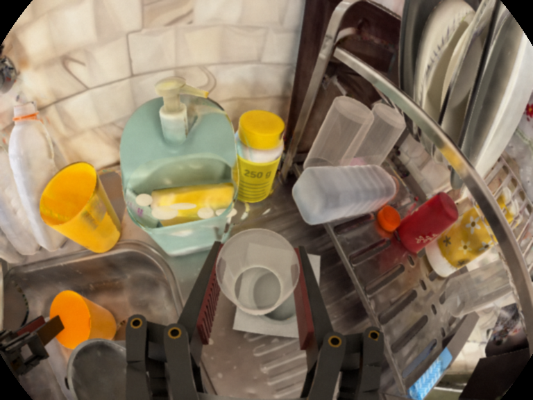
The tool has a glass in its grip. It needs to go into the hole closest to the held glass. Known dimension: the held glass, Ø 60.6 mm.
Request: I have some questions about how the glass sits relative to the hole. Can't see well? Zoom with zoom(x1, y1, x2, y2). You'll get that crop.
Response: zoom(200, 200, 360, 360)
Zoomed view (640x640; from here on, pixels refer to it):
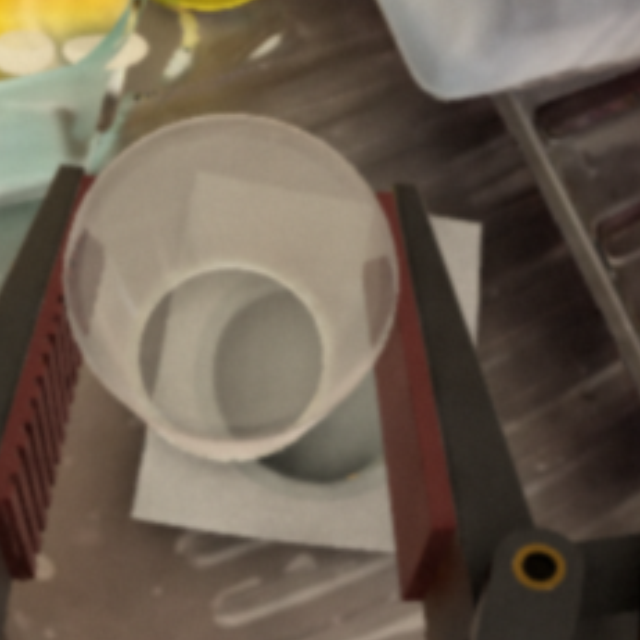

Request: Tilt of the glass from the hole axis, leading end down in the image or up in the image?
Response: up

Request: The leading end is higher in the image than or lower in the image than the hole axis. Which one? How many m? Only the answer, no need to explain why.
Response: higher, 0.0040 m

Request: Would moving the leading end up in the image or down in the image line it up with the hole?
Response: down

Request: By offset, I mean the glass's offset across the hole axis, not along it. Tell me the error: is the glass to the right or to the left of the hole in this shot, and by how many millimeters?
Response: To the left, 28.1 millimeters

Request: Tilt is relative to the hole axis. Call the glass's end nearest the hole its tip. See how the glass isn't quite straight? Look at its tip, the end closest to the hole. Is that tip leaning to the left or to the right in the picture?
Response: Right

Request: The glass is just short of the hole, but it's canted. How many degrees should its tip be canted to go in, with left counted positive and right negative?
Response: +8°
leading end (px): [231, 357]
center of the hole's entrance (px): [322, 375]
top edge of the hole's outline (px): [320, 271]
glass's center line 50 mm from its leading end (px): [231, 335]
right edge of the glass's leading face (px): [335, 358]
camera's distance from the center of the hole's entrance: 26.0 cm
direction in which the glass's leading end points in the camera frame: [-0.04, 0.50, 0.87]

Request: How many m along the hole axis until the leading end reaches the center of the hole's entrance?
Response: Unclear from this far: probably 0.0000 to 0.0220 m. A closer look would settle it.
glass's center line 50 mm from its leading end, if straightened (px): [260, 320]
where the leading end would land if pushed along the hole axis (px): [229, 360]
